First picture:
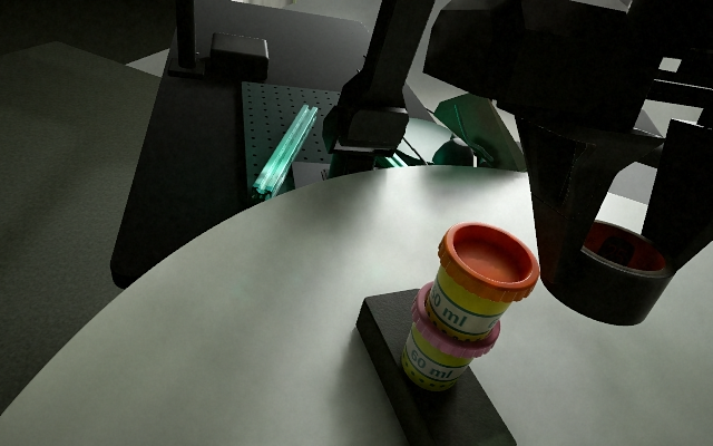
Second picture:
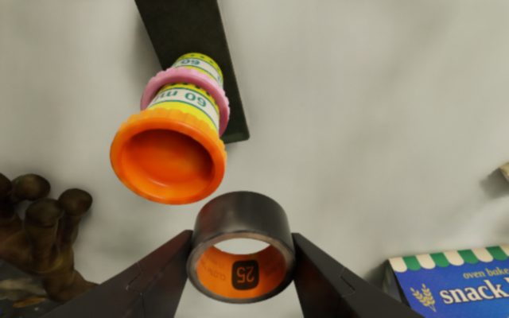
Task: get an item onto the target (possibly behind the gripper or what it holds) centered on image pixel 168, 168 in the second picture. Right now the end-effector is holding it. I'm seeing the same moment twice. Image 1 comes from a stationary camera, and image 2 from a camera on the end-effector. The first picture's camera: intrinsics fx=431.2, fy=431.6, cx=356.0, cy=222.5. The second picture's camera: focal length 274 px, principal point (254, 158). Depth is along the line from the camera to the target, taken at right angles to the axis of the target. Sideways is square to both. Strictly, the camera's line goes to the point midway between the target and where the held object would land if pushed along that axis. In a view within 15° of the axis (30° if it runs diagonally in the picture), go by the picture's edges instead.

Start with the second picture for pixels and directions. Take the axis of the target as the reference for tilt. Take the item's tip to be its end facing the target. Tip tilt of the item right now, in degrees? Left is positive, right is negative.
-2°
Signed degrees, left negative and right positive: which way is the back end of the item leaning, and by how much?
-2°
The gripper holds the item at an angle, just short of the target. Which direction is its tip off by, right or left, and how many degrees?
Right, 2 degrees
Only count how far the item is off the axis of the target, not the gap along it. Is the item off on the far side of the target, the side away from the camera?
Yes
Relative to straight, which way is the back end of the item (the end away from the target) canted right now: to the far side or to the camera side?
Camera side
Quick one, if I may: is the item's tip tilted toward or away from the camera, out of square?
Away
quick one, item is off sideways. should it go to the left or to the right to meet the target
to the left
